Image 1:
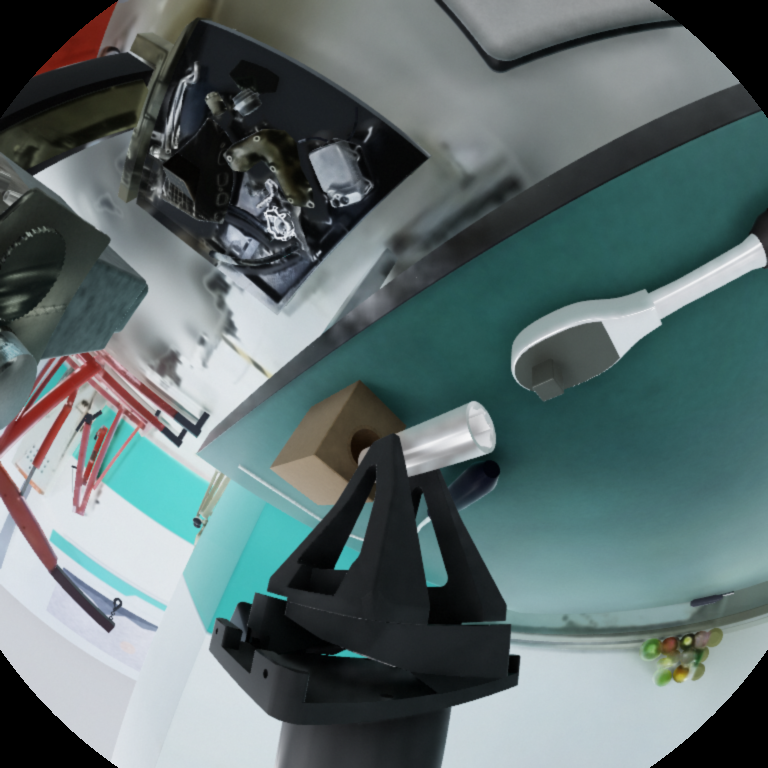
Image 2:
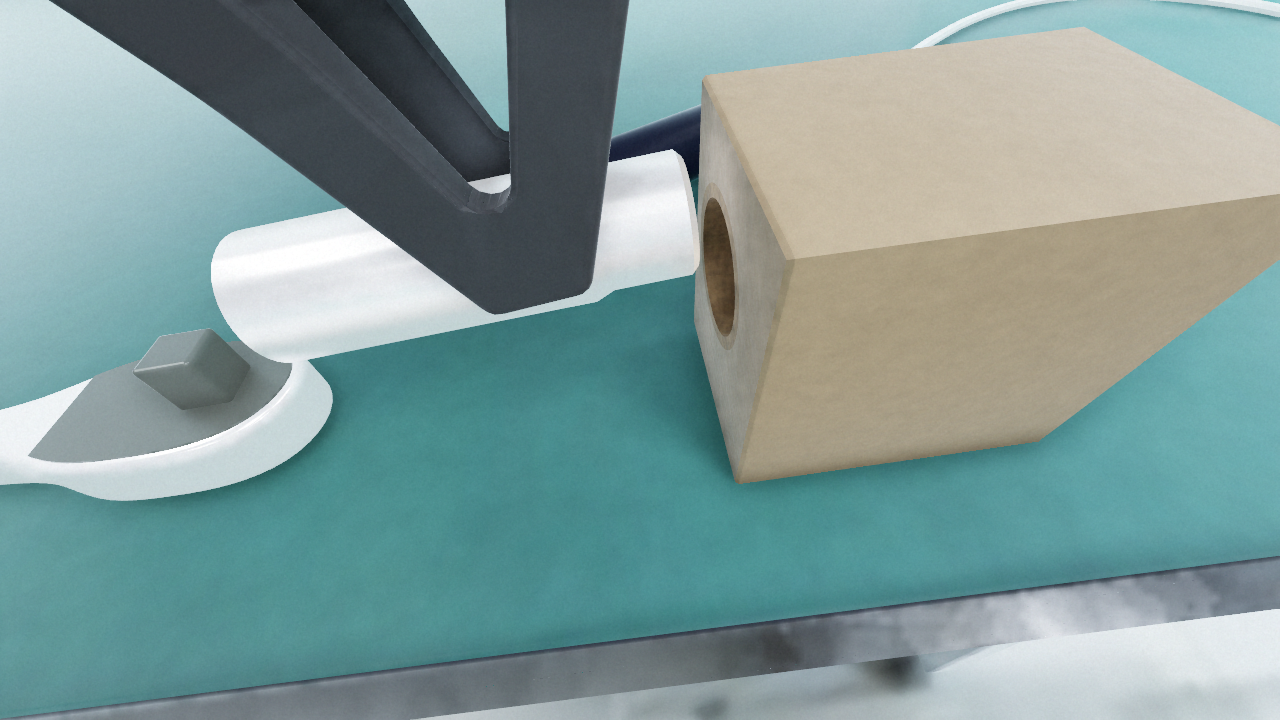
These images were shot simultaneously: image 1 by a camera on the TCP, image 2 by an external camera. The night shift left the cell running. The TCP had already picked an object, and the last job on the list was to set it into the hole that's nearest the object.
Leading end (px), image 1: [371, 465]
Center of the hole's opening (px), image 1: [367, 449]
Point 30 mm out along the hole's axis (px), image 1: [409, 437]
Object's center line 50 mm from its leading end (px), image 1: [452, 437]
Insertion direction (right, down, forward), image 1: [-0.65, 0.32, 0.68]
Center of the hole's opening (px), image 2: [717, 269]
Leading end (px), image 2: [688, 213]
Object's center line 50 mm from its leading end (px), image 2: [364, 279]
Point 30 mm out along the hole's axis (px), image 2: [529, 294]
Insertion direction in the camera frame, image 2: [0.99, -0.14, 0.02]
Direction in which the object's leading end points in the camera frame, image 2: [0.98, -0.19, -0.03]
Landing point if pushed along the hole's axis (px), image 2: [715, 209]
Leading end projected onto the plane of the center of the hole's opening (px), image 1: [366, 466]

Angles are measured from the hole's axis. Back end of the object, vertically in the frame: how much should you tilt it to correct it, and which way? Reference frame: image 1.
3.4°, down

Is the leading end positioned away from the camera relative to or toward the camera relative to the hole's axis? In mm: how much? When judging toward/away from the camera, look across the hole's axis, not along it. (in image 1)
Toward, 3.9 mm

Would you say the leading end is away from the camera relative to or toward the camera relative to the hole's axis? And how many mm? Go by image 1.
Toward, 3.9 mm

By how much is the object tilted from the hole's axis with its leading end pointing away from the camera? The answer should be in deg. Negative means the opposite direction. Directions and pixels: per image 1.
-2.2

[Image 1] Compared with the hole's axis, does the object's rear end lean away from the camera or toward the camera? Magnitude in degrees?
Away, 2.2°

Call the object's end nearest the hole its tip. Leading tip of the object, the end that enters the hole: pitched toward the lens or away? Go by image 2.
Toward the lens
